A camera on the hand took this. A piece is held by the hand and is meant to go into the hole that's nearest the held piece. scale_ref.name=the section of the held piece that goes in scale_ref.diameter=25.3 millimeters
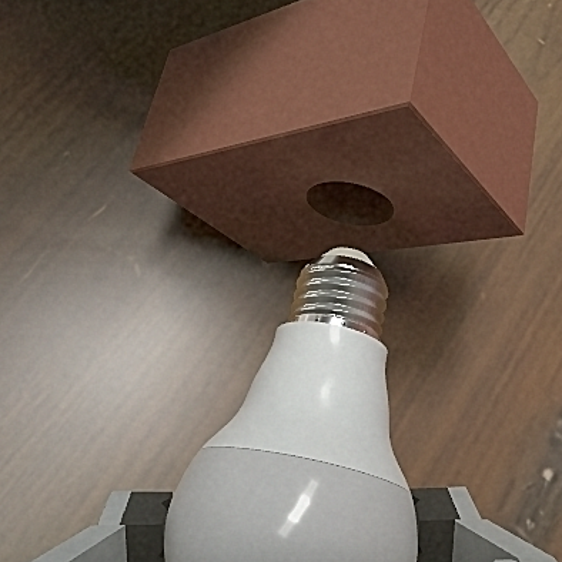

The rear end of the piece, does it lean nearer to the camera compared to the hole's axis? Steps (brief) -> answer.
Leading end at [350, 250]
50 mm back along its center line: [314, 425]
If it were straight, that would be at [314, 426]
The difference has a component of 1.0 px nearer to the camera
At about 0.7 px/mm, that's 1.0 / 0.7 = 1.4 mm
Its rear end leans asin(1.4 / 50) = 2° that way, so its leading end points further from the camera
Answer: Yes
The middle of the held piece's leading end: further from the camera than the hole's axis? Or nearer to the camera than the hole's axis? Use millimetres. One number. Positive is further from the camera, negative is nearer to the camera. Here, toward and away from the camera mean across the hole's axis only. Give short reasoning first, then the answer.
Leading end at [350, 250], hole at [349, 204]
Gap along the axis ≈ 16.9 mm
Pushed straight in, it lands at [361, 197]
Its miss has a component of 8.8 px nearer to the camera
Scale that way ≈ 1.59 px/mm
Offset = 8.8 / 1.59 = 5.5 mm
Answer: -5.5
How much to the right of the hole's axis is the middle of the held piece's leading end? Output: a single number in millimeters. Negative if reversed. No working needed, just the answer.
2.8
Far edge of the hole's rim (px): [346, 223]
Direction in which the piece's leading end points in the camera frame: [0.19, -0.90, 0.40]
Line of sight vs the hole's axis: 63 deg
